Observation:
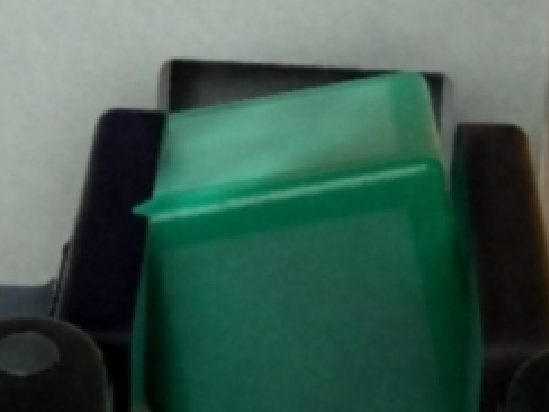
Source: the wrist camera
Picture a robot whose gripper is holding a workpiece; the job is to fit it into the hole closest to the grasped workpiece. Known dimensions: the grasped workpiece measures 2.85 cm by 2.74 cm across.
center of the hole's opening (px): [299, 205]
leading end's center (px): [304, 224]
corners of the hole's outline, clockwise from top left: [159, 57], [455, 73], [438, 352], [146, 334]
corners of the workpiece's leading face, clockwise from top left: [133, 117], [423, 64], [472, 328], [189, 377]
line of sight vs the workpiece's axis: 19°
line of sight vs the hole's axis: 13°
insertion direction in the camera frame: [0.04, -0.10, 0.99]
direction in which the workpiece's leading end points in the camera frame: [0.03, -0.21, 0.98]
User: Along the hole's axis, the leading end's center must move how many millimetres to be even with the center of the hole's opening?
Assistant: Unclear when looking along the axis: probably 1 to 23 mm. A look from the side would settle it.
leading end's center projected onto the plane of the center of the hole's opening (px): [305, 204]
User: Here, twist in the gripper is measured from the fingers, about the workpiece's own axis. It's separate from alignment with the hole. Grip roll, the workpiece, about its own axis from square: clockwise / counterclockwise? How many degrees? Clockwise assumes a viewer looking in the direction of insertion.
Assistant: counterclockwise, 14°
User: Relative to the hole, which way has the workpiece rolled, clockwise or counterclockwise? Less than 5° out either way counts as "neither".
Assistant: counterclockwise
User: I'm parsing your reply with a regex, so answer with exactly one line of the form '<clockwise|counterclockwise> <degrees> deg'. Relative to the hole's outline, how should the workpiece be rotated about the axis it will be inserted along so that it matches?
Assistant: clockwise 14 deg
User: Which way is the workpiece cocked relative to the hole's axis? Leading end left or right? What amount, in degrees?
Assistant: 0°
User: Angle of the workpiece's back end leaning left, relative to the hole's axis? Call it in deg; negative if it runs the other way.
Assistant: 0
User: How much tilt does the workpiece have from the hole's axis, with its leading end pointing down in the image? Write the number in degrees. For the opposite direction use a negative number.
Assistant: -6
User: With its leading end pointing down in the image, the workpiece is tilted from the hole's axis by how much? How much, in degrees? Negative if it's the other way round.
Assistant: -6
